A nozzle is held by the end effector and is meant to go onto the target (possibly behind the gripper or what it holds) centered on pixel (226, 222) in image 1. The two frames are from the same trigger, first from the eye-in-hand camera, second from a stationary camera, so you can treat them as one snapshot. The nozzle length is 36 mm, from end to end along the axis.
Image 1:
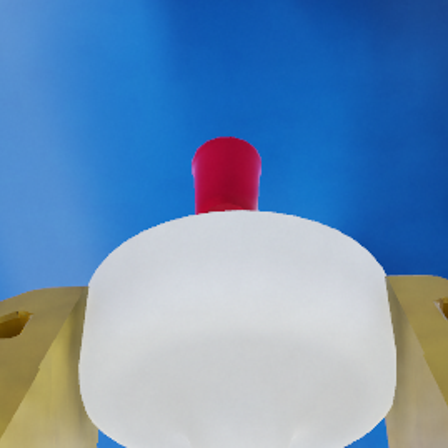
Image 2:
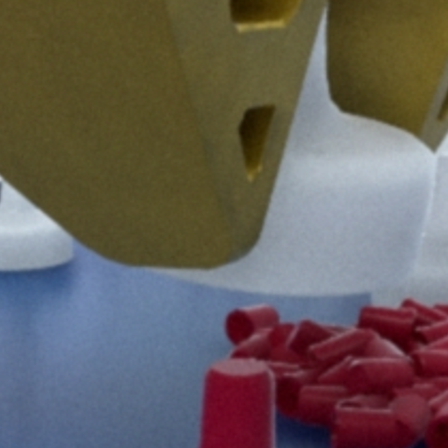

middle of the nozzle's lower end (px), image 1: (240, 306)
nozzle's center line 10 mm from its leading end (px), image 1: (240, 390)
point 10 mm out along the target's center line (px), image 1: (225, 286)
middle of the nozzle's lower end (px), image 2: (254, 243)
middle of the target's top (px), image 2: (238, 366)
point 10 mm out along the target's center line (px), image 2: (241, 271)
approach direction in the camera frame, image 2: [0.02, 0.93, 0.38]
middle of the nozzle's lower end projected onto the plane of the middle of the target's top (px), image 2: (250, 363)
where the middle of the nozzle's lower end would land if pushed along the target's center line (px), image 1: (239, 224)
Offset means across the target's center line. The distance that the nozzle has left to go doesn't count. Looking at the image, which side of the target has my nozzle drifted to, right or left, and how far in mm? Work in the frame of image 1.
Right, 1.6 mm
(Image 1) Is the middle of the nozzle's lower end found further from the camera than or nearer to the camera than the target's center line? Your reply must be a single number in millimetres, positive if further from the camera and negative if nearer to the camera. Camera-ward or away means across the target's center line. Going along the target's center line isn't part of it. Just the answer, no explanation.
0.4
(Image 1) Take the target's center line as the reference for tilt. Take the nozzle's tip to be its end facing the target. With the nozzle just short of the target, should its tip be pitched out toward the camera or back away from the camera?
Back away from the camera
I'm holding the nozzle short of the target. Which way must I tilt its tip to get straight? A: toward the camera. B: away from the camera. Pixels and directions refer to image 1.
B
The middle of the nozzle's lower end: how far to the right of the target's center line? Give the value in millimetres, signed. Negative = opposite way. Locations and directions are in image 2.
1.2
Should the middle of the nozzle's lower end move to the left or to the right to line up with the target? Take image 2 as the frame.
left
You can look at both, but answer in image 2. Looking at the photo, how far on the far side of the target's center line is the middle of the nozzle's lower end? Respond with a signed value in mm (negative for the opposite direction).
1.1
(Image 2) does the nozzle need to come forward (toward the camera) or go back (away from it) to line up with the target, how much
forward, 1.1 mm
